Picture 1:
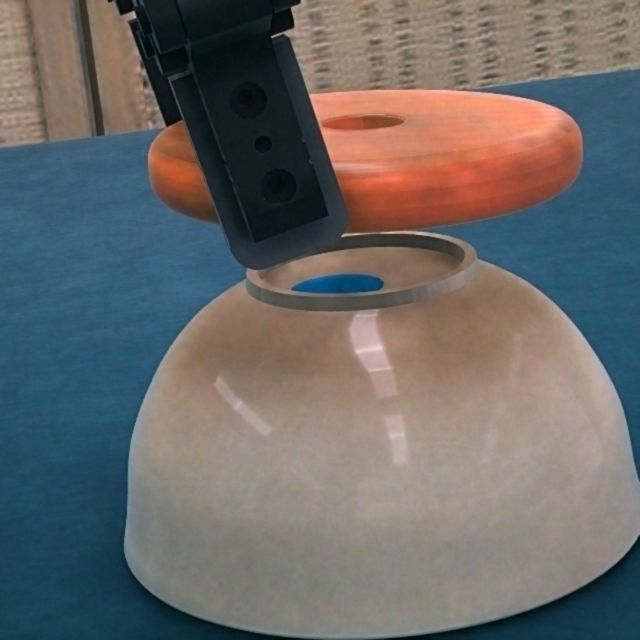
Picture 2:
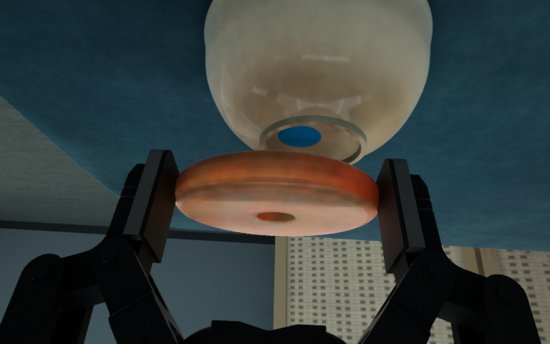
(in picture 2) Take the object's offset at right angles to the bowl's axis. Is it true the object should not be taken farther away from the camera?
No

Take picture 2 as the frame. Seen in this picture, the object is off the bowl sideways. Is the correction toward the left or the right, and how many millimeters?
Toward the right, 15.4 mm

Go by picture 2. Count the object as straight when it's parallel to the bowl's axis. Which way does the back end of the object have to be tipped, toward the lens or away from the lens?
Toward the lens

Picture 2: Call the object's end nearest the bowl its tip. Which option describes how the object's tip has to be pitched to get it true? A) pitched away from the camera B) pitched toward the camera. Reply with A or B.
A

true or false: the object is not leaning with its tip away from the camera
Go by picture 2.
true
